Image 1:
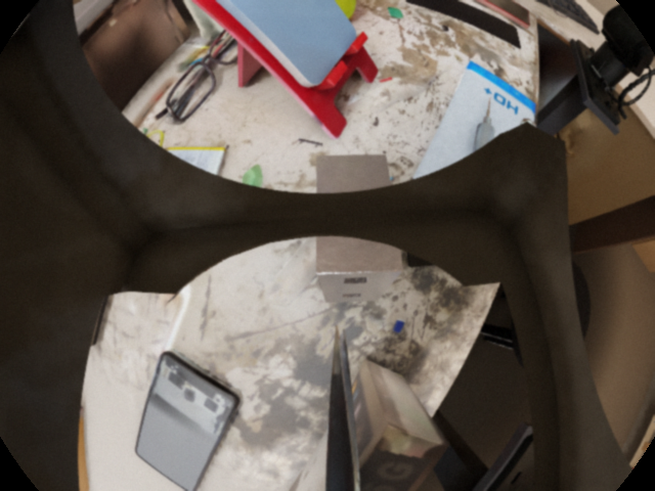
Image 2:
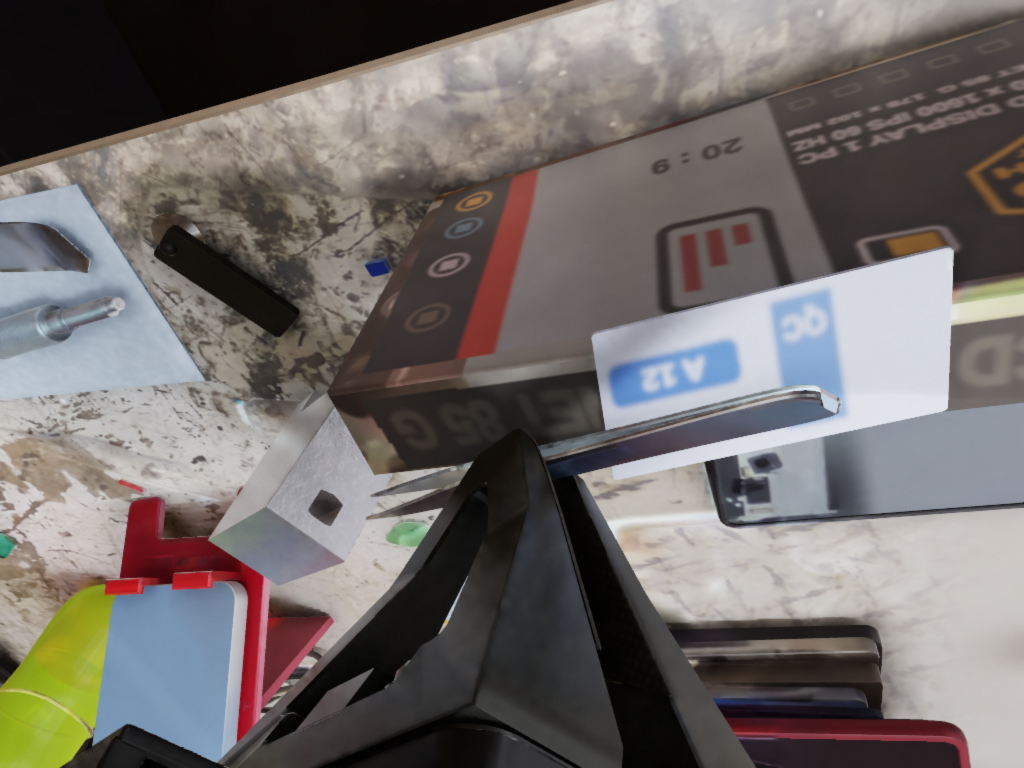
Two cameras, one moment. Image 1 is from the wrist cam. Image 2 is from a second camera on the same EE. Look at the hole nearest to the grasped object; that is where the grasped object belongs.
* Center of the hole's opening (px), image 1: (356, 280)
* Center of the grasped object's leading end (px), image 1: (340, 326)
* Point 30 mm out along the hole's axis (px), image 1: (359, 358)
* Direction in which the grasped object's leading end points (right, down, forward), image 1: [-0.01, -0.87, 0.50]
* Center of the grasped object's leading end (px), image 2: (368, 507)
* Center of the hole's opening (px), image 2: (326, 507)
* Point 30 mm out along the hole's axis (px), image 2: (372, 484)
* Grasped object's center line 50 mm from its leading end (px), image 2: (453, 486)
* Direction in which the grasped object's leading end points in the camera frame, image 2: [-0.59, 0.25, 0.77]
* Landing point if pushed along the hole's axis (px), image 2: (342, 519)
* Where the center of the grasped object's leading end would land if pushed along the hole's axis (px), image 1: (339, 281)
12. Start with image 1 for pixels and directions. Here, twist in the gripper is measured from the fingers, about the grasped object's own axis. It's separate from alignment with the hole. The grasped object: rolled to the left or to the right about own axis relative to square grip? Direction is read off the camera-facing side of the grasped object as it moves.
Left
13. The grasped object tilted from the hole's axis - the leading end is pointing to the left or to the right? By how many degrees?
0°
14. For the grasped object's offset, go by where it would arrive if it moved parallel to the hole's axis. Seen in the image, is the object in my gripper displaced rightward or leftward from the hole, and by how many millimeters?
Leftward, 6.6 mm
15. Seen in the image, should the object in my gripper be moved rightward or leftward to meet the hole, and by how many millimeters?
Rightward, 6.6 mm
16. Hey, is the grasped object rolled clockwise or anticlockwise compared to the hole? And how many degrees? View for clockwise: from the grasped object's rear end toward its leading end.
Anticlockwise, 22°
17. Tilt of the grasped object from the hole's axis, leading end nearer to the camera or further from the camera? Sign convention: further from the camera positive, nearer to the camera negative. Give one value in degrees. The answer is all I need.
8
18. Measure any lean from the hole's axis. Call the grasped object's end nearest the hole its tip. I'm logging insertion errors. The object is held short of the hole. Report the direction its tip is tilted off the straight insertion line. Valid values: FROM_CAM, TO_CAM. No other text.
FROM_CAM
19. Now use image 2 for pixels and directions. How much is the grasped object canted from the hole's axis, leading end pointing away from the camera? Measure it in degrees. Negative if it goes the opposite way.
7
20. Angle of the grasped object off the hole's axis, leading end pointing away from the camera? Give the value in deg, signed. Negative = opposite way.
7
